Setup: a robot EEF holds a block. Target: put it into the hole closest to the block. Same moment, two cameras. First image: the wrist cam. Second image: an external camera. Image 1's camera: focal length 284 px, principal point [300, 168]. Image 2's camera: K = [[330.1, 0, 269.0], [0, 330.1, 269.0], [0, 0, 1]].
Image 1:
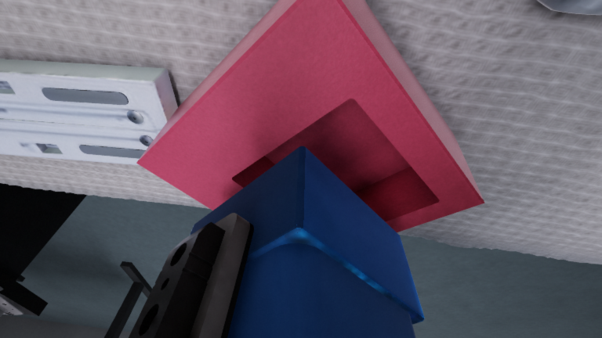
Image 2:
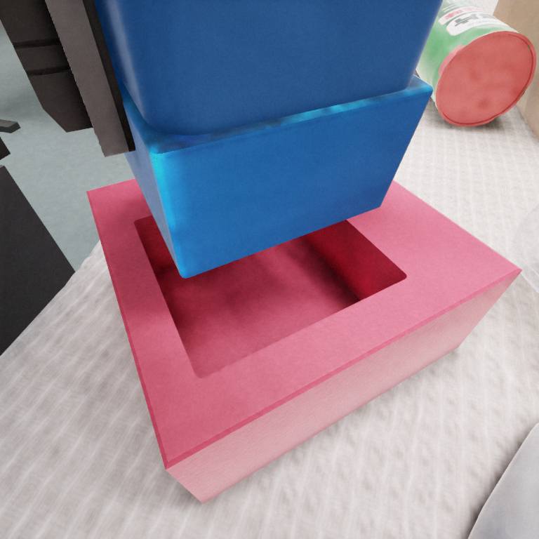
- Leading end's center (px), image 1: [297, 231]
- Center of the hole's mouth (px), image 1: [333, 189]
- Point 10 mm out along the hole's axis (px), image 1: [333, 207]
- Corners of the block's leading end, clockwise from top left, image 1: [192, 225], [302, 144], [401, 236], [293, 285]
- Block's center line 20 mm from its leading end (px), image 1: [295, 273]
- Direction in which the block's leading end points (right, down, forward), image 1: [0.03, -0.63, 0.78]
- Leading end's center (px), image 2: [243, 171]
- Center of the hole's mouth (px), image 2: [258, 246]
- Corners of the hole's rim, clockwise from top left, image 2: [132, 221], [293, 171], [409, 277], [197, 380]
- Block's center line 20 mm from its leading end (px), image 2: [244, 111]
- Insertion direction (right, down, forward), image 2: [0.01, 0.67, 0.74]
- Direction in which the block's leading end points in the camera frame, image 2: [-0.07, 0.59, 0.80]
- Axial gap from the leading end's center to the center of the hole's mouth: 18 mm
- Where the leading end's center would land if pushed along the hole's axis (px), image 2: [247, 215]
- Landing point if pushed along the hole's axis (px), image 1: [301, 199]

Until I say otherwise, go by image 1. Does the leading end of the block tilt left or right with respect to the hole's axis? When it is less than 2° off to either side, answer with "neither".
Left

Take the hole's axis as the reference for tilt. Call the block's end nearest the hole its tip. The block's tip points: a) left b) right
a

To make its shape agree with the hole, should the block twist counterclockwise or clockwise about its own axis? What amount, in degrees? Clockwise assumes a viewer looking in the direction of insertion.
0°

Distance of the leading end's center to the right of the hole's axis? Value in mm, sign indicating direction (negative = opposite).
-15

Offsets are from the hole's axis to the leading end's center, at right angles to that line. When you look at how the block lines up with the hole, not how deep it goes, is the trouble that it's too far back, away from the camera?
Yes

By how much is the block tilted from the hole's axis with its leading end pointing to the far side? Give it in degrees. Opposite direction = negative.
+6

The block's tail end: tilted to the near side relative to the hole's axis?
Yes
